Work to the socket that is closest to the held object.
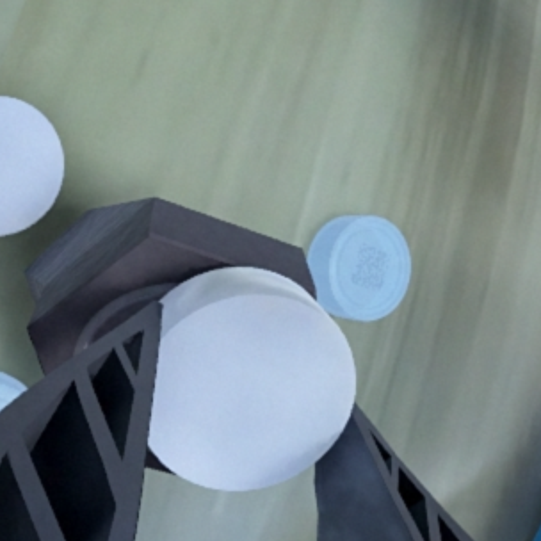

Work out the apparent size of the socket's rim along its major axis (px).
204 px
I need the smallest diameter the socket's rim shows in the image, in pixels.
159 px
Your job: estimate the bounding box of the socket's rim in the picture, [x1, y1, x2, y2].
[81, 291, 284, 451]
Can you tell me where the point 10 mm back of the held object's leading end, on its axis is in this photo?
(247, 394)
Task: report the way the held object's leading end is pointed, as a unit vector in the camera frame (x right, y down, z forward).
[-0.23, -0.22, 0.95]
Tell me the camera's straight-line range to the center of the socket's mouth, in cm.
10.3 cm
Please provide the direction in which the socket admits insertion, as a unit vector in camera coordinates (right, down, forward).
[-0.09, -0.43, 0.90]
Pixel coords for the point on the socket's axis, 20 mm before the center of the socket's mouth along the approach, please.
(180, 465)
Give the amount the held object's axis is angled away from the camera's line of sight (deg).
27°
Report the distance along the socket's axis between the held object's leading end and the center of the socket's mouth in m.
0.0051 m
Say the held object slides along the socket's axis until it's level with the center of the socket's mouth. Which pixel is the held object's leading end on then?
(232, 346)
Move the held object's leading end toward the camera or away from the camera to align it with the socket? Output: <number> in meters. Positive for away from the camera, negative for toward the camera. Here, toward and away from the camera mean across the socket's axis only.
+0.0068
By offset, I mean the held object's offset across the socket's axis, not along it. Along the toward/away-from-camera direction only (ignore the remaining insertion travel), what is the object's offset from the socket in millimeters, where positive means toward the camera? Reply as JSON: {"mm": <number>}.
{"mm": 6.8}
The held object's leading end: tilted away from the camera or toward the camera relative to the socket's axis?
away
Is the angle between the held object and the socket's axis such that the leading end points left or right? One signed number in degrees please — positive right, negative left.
-8
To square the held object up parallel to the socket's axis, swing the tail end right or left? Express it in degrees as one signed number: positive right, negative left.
-8
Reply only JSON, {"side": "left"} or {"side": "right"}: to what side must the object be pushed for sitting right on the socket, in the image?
{"side": "left"}
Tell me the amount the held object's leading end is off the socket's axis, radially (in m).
0.0109 m
